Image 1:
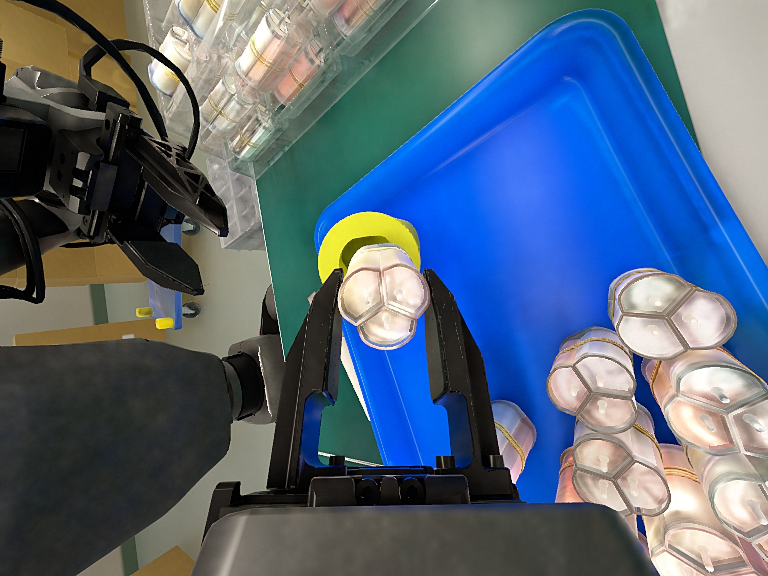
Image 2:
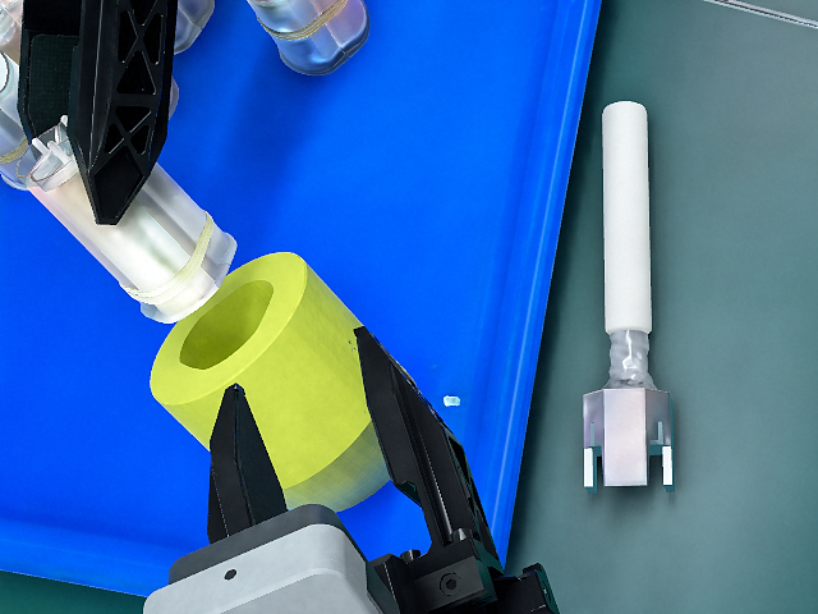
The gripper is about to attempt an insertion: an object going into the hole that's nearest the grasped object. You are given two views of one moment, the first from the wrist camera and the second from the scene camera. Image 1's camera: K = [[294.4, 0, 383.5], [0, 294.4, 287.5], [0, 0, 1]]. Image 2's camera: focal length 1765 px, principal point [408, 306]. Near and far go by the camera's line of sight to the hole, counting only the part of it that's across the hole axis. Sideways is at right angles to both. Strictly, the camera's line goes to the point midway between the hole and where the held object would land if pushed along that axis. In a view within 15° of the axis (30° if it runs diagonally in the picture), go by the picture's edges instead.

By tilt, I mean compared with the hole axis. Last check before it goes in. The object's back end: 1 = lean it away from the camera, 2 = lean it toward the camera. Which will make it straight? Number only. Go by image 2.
1
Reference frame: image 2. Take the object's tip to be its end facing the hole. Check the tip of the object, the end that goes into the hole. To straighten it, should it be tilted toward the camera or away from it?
Toward the camera
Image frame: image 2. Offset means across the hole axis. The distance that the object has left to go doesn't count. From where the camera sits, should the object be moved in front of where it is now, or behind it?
in front
